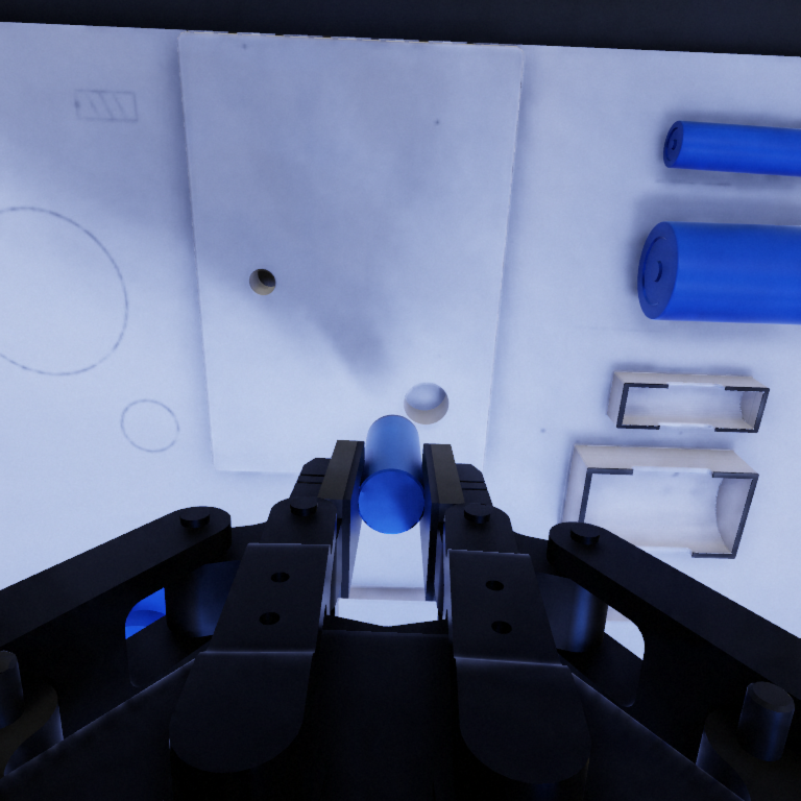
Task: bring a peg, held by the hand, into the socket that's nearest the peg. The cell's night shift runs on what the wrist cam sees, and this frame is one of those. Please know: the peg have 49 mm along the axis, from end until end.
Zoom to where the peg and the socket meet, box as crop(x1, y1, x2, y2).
crop(150, 280, 510, 640)
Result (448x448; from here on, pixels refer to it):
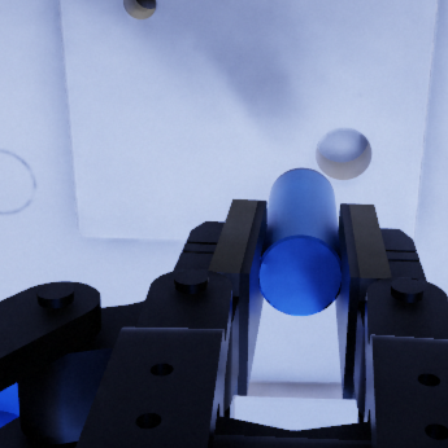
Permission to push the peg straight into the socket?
Not yet. Swing the peg's back end 8° away from the camera, pivoting on its leading end. Move the peg 0.0117 m right and 0.0068 m away from the camera. Then guide it straight in.
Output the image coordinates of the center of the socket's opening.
(343, 154)
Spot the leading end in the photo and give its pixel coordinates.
(302, 198)
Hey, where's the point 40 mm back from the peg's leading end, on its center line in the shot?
(300, 259)
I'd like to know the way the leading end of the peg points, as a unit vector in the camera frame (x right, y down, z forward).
[0.00, -0.24, 0.97]
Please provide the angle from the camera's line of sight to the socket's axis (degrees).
22°
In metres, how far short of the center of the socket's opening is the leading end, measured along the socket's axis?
0.0437 m
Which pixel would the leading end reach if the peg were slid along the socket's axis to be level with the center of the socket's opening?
(303, 135)
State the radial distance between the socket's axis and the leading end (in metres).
0.0135 m
